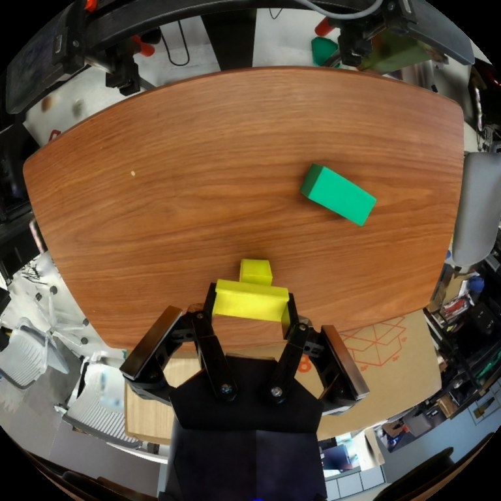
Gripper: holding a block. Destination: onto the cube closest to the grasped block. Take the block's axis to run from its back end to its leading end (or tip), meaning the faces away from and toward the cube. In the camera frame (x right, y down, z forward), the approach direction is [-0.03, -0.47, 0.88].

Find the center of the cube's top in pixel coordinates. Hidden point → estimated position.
(255, 288)

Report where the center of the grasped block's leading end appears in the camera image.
(250, 295)

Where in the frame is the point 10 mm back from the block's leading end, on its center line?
(250, 303)

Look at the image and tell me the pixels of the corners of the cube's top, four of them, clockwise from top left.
(241, 274), (273, 276), (268, 300), (239, 299)

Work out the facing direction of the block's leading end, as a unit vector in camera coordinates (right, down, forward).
[0.03, -0.48, 0.88]

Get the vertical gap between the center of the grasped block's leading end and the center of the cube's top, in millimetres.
14.2

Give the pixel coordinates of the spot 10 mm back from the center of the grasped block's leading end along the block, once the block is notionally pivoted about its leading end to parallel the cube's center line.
(251, 303)

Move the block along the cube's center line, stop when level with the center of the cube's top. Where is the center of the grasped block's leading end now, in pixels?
(250, 286)

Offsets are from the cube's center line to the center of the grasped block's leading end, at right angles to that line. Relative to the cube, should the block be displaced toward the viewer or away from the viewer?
Away from the viewer

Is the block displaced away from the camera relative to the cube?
No

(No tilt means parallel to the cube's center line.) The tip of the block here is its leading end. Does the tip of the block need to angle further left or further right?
Further left

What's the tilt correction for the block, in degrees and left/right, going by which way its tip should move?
4° left

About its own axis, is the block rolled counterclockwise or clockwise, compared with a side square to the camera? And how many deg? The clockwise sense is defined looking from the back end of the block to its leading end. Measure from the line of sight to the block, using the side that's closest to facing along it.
7 degrees clockwise
